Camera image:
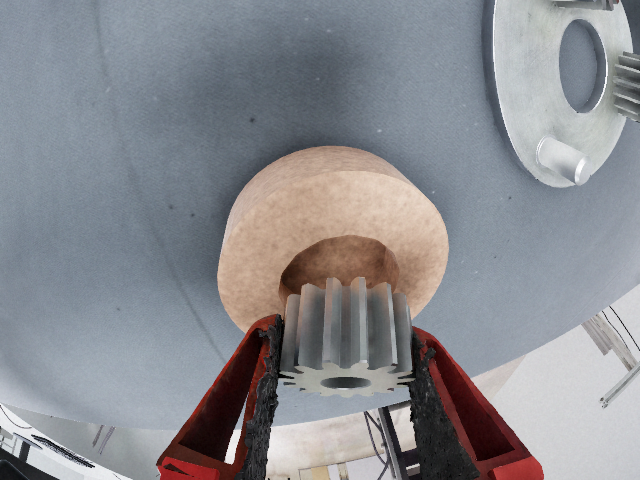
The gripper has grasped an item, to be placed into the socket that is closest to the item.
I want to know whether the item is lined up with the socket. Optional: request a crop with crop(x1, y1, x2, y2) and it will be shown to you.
crop(230, 180, 460, 410)
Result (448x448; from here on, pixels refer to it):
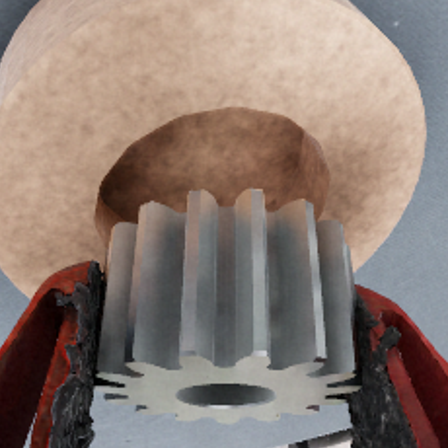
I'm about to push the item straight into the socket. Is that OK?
Not yet. Tilt the item's back end 15° right and 10° to the near side, pivoting on its leading end. Shift the item 2 mm to the near side. Then guide it straight in.
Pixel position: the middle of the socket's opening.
[216, 209]
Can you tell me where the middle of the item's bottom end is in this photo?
[227, 256]
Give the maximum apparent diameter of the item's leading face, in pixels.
242 px
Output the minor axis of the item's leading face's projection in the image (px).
118 px
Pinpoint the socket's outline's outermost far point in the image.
[238, 280]
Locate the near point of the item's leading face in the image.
[199, 187]
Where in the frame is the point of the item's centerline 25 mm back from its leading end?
[226, 394]
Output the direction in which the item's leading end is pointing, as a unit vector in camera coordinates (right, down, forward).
[0.06, -0.73, 0.68]
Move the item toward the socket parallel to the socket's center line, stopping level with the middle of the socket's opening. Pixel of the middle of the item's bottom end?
[216, 218]
